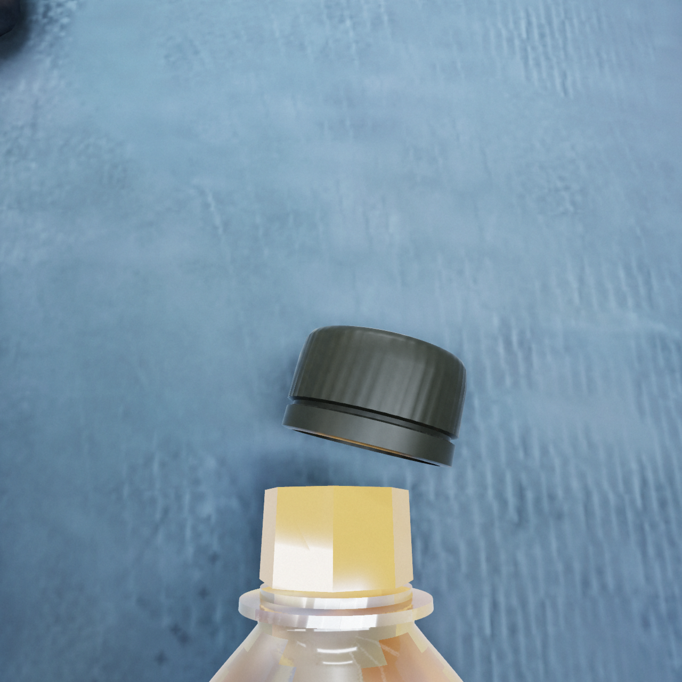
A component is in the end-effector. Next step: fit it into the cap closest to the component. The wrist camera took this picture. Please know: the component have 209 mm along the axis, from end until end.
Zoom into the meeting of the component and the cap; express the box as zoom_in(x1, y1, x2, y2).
zoom_in(150, 302, 530, 682)
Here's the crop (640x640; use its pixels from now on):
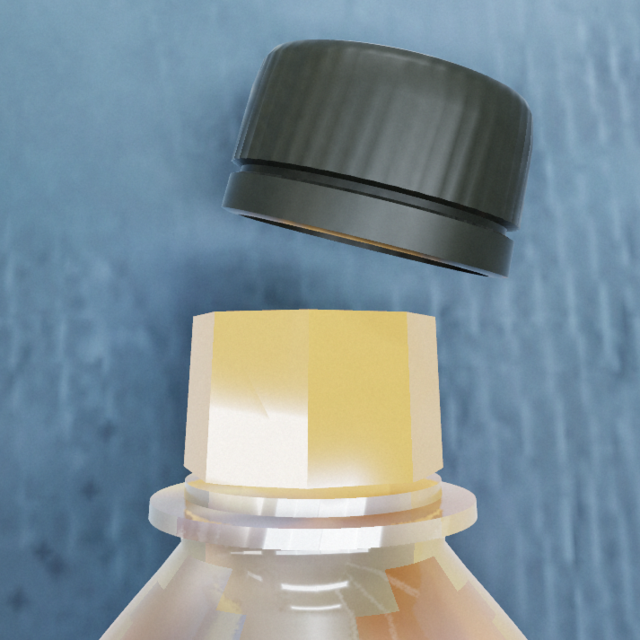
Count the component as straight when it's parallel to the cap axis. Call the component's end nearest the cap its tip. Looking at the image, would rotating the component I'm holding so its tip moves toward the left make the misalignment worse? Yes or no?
Yes
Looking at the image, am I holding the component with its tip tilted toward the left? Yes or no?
Yes
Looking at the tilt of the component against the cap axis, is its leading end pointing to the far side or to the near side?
Far side
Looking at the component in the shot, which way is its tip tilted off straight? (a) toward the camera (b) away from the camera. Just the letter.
b
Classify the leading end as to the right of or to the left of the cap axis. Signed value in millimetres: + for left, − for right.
3.1
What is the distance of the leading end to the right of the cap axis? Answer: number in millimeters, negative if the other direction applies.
-3.1
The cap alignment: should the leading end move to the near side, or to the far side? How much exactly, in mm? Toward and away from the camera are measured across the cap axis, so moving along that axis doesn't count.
Unclear from this view: probably between 8.0 mm to the near side and 6.0 mm to the far side. A closer look or another angle would help.
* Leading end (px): [313, 315]
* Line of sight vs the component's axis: 87 degrees
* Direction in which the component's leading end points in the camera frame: [0.00, -0.93, 0.37]
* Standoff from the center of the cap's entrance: 7.8 mm
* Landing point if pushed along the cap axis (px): [331, 238]
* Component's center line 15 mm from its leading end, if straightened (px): [276, 477]
